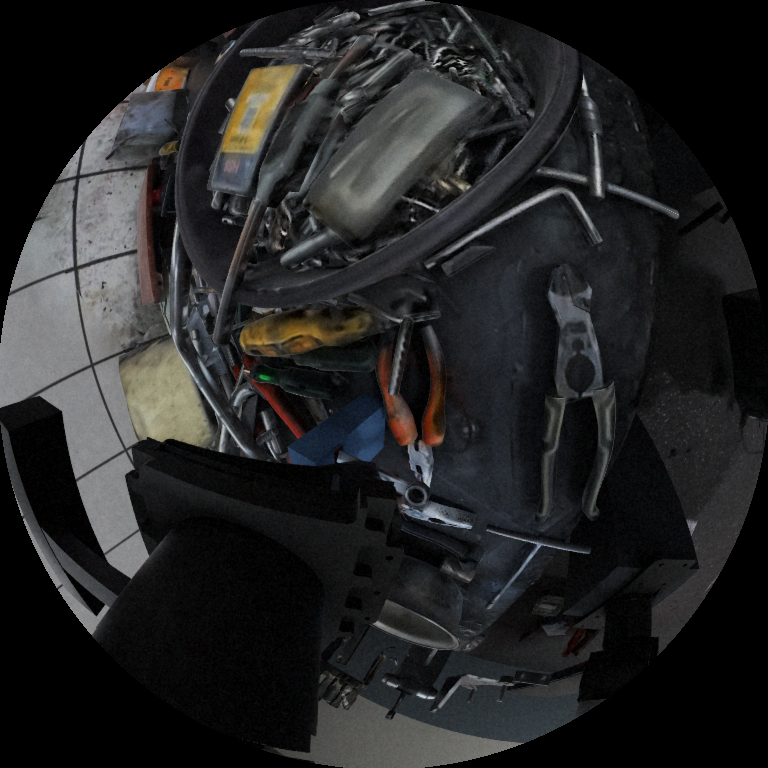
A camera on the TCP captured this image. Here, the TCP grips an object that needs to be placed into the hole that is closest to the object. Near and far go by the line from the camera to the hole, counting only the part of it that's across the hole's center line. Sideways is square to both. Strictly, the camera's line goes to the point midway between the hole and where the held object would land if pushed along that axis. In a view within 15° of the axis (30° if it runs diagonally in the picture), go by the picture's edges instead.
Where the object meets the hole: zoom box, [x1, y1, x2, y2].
[300, 400, 400, 500]
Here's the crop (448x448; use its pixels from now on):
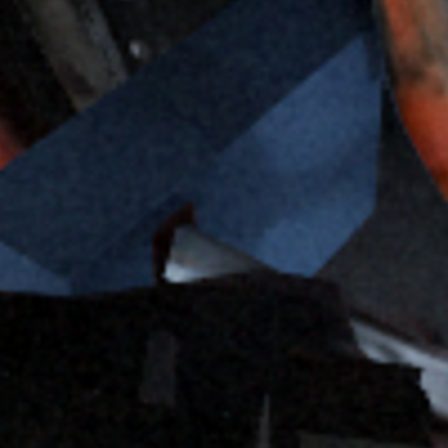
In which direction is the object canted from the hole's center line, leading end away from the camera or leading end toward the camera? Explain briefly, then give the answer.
If it were straight, the object would be seen about 62° from end-on
It's seen about 67° from end-on
Its rear end leans 67 - 62 = 5° away from the camera, so its leading end points toward the camera
Final answer: Toward
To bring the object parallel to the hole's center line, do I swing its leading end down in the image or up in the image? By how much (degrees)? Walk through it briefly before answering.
Leading end at [176, 250]
30 mm back along its center line: [348, 337]
If it were straight, that would be at [345, 331]
The difference has a component of 4.7 px down in the image
At about 6.92 px/mm, that's 4.7 / 6.92 = 0.7 mm
Its rear end leans asin(0.7 / 30) = 1° that way, so its leading end points up in the image
Final answer: 1° down
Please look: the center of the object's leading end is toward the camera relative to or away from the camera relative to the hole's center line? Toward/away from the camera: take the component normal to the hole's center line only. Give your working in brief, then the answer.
Leading end at [176, 250], hole at [175, 256]
Gap along the axis ≈ 2.1 mm
Pushed straight in, it lands at [165, 244]
Its miss has a component of 14.2 px toward the camera
Scale that way ≈ 3.1 px/mm
Offset = 14.2 / 3.1 = 4.6 mm
Final answer: Toward
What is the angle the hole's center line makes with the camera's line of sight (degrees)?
62
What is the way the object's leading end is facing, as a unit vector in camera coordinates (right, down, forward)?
[-0.88, -0.33, 0.35]
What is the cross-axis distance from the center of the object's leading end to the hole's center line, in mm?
4.7
